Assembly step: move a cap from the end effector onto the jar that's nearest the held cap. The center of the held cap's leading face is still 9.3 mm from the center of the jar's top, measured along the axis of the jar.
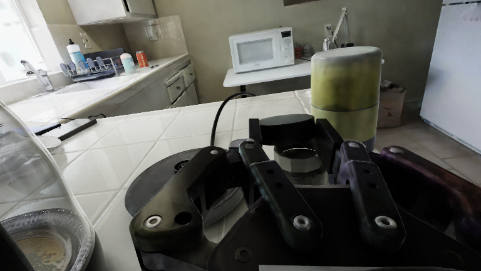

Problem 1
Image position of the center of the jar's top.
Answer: [298, 146]
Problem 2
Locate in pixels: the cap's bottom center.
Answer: [285, 137]
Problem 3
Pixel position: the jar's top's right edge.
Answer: [325, 144]
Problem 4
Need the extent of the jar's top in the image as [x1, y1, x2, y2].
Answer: [273, 135, 324, 159]
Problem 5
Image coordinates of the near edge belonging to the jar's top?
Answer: [300, 159]
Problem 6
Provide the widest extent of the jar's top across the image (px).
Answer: 51 px
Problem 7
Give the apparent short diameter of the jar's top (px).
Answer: 24 px
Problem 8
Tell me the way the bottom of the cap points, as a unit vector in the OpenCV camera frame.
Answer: [0.14, 0.97, 0.21]
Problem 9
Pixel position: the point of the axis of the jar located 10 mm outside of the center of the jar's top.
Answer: [298, 134]
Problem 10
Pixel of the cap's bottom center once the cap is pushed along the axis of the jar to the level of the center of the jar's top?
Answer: [285, 148]
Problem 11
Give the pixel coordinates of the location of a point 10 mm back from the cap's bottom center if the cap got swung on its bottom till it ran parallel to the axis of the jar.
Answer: [284, 125]
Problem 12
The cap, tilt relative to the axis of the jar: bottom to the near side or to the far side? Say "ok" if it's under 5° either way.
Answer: near side
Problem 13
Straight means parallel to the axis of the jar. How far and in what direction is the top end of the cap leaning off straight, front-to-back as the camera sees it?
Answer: 13° away from the camera
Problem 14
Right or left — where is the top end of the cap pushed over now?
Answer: It is pushed over to the left.
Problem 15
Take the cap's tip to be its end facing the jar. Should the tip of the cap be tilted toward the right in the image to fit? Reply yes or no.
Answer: no
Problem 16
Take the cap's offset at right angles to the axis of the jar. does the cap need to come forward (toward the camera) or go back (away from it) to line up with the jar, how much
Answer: back, 3 mm
